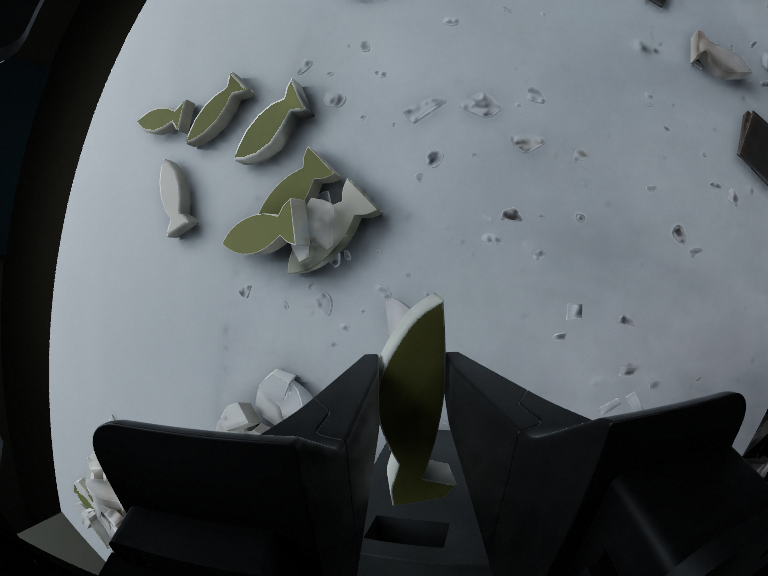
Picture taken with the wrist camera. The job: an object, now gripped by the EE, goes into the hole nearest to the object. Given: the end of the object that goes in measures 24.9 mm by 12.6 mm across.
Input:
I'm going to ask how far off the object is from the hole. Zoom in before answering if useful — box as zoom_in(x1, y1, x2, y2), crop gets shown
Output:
zoom_in(220, 146, 650, 576)
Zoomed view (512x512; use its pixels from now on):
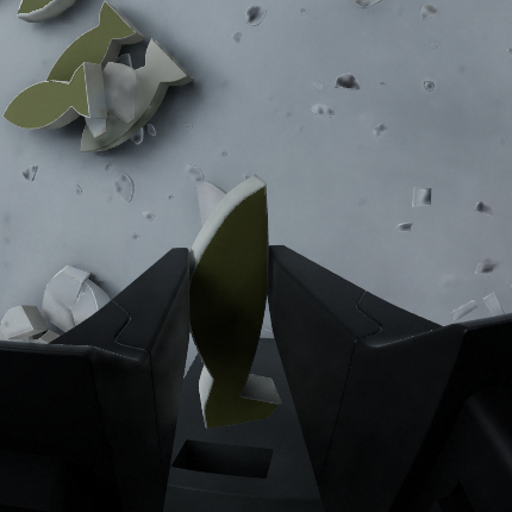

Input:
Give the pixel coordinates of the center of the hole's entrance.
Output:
(224, 458)

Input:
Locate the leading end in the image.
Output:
(233, 412)

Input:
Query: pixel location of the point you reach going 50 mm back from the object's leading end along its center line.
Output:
(236, 232)

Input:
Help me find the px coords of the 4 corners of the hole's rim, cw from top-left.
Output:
(184, 439), (273, 448), (269, 479), (171, 467)

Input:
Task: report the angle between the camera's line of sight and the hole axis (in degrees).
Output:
51°

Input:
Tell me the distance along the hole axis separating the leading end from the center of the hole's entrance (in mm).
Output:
14.1 mm

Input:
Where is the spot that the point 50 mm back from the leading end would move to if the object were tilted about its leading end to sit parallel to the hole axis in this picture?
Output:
(238, 231)

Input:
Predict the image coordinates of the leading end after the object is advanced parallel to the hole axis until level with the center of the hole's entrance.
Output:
(231, 452)

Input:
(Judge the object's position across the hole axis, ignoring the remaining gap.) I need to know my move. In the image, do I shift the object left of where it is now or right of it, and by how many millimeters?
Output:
Left of it, 1.9 mm

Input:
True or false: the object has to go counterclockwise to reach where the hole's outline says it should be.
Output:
False.

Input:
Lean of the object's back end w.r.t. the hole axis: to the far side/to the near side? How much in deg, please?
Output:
near side, 2°

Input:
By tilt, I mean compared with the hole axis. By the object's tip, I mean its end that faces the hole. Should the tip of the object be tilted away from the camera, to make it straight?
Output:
No

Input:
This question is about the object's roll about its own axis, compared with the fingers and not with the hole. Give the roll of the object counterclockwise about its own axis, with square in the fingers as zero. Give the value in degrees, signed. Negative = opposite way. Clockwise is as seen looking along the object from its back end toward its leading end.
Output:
+8
